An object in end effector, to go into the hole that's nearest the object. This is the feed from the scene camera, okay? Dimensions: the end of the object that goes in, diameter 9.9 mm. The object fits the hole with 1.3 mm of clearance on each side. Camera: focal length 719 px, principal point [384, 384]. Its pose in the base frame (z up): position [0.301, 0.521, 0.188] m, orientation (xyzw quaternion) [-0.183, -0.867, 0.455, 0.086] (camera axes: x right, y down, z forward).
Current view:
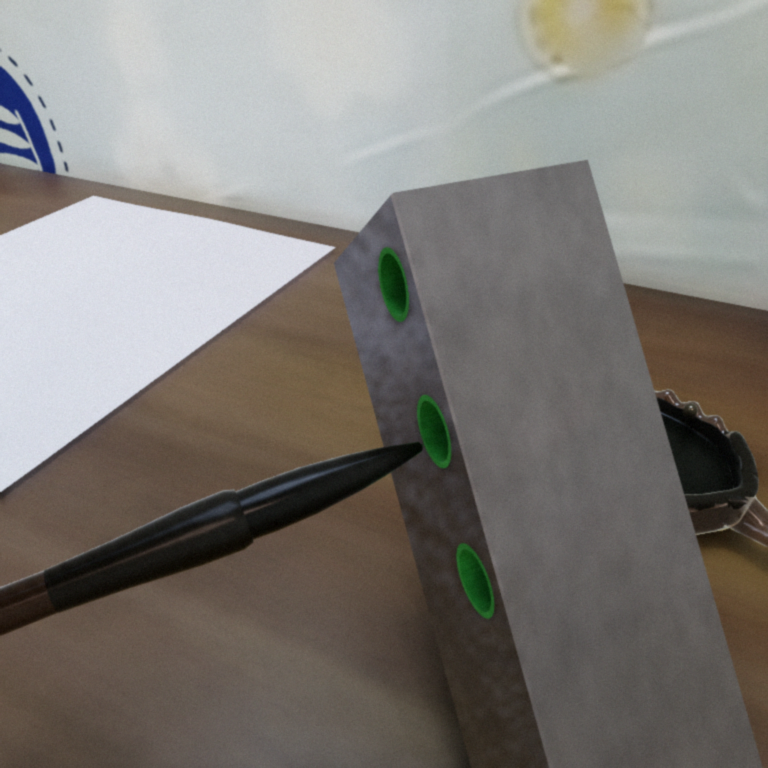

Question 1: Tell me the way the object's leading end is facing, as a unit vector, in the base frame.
[-1.00, -0.02, 0.10]
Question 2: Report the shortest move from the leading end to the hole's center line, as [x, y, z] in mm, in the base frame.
[0.0, 1.8, 4.4]
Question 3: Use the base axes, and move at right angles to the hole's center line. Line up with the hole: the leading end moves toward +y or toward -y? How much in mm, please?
1.8 mm +y
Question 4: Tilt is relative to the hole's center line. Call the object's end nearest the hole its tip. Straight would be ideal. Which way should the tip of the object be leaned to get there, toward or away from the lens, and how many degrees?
Away from the lens, 3°
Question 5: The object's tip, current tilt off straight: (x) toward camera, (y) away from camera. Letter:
x
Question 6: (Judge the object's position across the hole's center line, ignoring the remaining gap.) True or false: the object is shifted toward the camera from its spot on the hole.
False
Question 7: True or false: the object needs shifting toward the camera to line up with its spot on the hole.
True
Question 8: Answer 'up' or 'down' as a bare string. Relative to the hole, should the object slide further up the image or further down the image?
up
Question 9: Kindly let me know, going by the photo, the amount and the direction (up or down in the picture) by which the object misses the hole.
Down, 2.1 mm
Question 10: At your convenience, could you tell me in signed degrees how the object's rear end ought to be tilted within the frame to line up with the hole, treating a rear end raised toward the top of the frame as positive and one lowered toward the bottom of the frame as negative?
+5°
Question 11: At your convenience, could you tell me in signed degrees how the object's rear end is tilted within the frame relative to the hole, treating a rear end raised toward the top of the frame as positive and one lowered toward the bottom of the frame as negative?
-5°
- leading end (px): [422, 445]
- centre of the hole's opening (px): [433, 431]
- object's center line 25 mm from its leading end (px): [308, 490]
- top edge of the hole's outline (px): [424, 401]
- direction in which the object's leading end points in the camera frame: [0.90, -0.33, 0.28]
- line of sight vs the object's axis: 73°
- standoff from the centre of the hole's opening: 1.4 mm
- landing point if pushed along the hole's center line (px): [429, 443]
